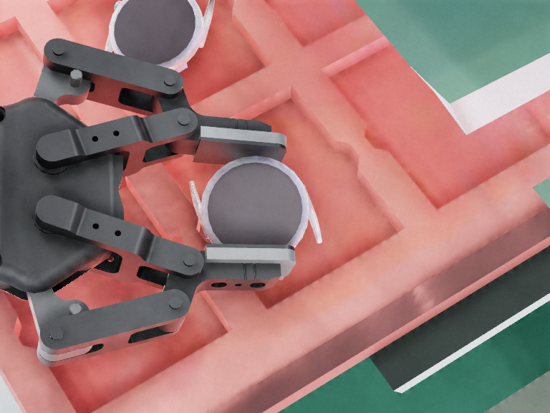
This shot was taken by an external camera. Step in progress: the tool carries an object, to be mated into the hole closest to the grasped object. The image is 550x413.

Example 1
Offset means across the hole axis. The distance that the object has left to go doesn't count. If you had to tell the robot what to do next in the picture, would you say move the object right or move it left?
I'd say move it right.

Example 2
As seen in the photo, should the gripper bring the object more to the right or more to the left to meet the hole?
It should bring it more to the right.

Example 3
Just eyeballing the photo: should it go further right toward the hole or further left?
It should go further right.

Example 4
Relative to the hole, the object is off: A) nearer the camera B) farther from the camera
A

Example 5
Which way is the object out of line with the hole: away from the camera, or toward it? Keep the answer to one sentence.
It is out of line toward the camera.

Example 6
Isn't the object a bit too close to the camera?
Yes

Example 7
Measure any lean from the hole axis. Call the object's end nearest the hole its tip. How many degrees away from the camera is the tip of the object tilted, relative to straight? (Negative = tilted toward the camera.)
21°

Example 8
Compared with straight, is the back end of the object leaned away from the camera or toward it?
Toward the camera

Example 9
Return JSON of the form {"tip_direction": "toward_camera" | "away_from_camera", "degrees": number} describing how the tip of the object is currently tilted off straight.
{"tip_direction": "away_from_camera", "degrees": 21}
